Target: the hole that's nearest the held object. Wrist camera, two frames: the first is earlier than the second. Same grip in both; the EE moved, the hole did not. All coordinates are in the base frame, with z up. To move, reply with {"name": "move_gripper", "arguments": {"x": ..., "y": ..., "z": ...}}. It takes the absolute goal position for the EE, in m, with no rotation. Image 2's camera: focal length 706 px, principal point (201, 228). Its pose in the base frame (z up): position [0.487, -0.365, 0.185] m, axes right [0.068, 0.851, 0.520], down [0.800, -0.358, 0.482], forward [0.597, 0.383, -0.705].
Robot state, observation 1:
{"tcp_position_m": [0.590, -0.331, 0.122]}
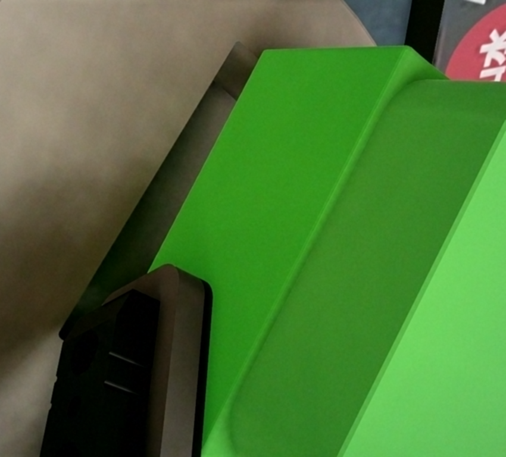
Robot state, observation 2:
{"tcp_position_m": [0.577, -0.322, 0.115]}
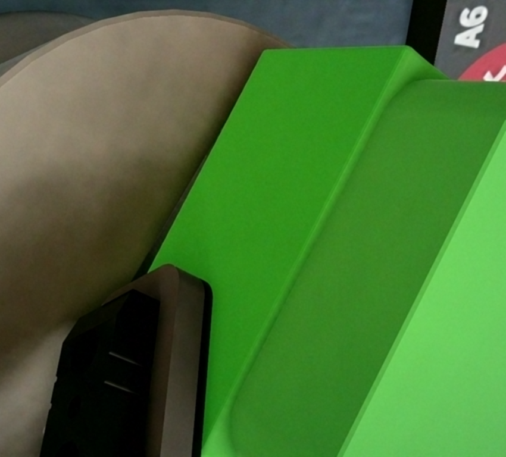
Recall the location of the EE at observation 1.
[0.590, -0.331, 0.122]
